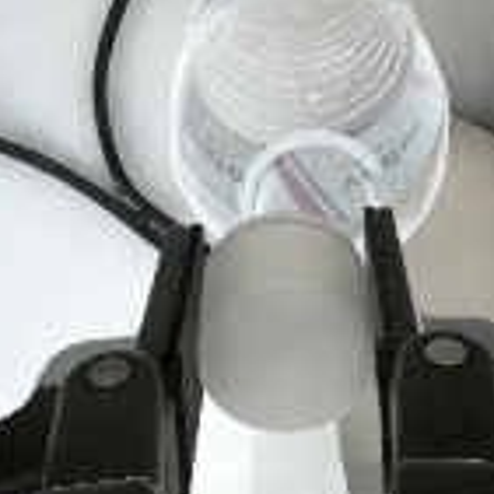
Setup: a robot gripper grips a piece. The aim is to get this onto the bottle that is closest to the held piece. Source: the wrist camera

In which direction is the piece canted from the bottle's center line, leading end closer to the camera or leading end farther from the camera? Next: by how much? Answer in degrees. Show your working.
If it were straight, the piece would be seen about 36° from end-on
It's seen about 36° from end-on
Its back end leans 36 - 36 = 0°
So: 0 degrees

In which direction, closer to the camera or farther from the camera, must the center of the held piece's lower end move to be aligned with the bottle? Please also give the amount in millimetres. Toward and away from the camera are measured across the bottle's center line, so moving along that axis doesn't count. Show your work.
Leading end at [284, 283], bottle at [318, 255]
Gap along the axis ≈ 3.7 mm
Pushed straight on, it lands at [284, 270]
Its miss has a component of 12.2 px farther from the camera
Scale that way ≈ 5.15 px/mm
Offset = 12.2 / 5.15 = 2.4 mm
So: Closer, 2.4 mm
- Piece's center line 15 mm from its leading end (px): [285, 347]
